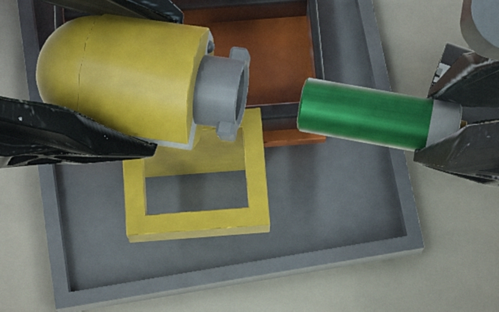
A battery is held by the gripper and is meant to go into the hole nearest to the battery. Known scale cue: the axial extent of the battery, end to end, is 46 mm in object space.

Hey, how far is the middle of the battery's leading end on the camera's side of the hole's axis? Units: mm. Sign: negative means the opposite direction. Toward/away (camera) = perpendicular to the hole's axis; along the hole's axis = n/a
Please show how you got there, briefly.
Leading end at [301, 103], hole at [241, 95]
Gap along the axis ≈ 17.3 mm
Pushed straight in, it lands at [240, 95]
Its miss has a component of 1.0 px closer to the camera
Scale that way ≈ 0.54 px/mm
Offset = 1.0 / 0.54 = 1.9 mm
Final answer: +1.9

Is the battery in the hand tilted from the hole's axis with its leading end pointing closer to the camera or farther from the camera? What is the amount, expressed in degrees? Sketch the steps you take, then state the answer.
If it were straight, the battery would be seen about 84° from end-on
It's seen about 85° from end-on
Its tail end leans 85 - 84 = 1° farther from the camera, so its leading end points closer to the camera
Final answer: 1° closer

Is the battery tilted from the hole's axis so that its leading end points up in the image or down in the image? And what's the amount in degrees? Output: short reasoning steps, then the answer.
Leading end at [301, 103]
30 mm back along its center line: [407, 122]
If it were straight, that would be at [408, 119]
The difference has a component of 3.4 px down in the image
At about 3.62 px/mm, that's 3.4 / 3.62 = 0.9 mm
Its tail end leans asin(0.9 / 30) = 2° that way, so its leading end points up in the image
Final answer: 2° up
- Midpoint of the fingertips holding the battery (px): [428, 129]
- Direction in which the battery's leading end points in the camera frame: [-0.98, -0.18, 0.11]
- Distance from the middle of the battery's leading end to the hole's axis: 1.9 mm
